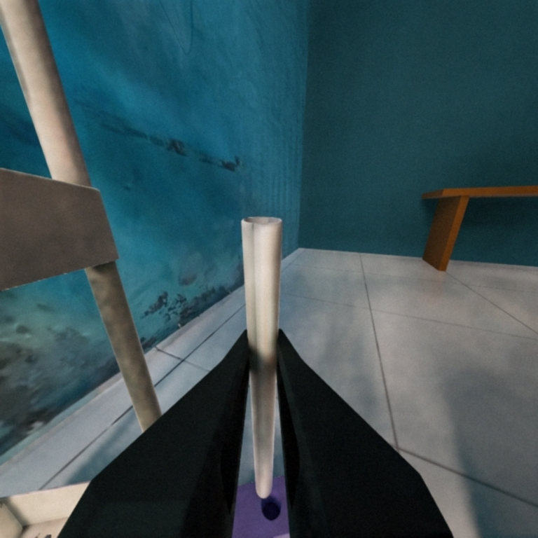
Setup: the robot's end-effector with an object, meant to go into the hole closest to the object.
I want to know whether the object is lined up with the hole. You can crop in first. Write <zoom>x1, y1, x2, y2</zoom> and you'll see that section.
<zoom>230, 428, 340, 538</zoom>
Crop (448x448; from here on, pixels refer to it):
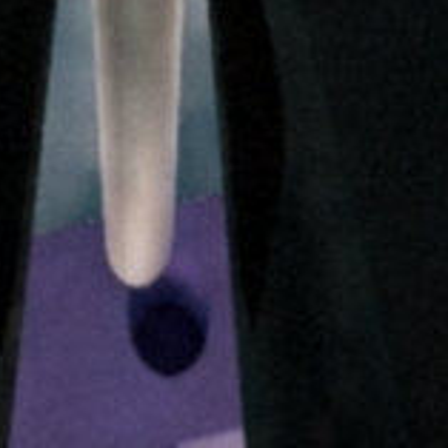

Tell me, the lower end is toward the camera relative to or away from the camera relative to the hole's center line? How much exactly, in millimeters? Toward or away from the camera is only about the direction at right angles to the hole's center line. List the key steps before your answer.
Lower end at x=139, y=234, hole at x=168, y=309
Gap along the axis ≈ 24.9 mm
Pushed straight in, it lands at x=140, y=293
Its miss has a component of 16.5 px away from the camera
Scale that way ≈ 6.36 px/mm
Offset = 16.5 / 6.36 = 2.6 mm
Answer: away, 2.6 mm

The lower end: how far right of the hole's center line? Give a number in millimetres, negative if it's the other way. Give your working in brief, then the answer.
Lower end at x=139, y=234, hole at x=168, y=309
Gap along the axis ≈ 24.9 mm
Pushed straight in, it lands at x=140, y=293
Its miss has a component of 28.4 px left
Scale that way ≈ 4.15 px/mm
Offset = 28.4 / 4.15 = 6.8 mm
Answer: -6.8

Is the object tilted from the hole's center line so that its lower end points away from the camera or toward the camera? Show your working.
If it were straight, the object would be seen about 22° from end-on
It's seen about 15° from end-on
Its top leans 22 - 15 = 7° toward the camera, so its lower end points away from the camera
Answer: away

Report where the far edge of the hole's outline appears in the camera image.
x=167, y=247

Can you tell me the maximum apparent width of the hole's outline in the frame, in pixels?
129 px

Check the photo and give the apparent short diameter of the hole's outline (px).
83 px

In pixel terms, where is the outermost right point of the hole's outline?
x=210, y=307

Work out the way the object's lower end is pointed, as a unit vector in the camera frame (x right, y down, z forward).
[-0.01, 0.91, 0.42]

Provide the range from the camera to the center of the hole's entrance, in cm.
28.9 cm

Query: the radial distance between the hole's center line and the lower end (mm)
7.3 mm
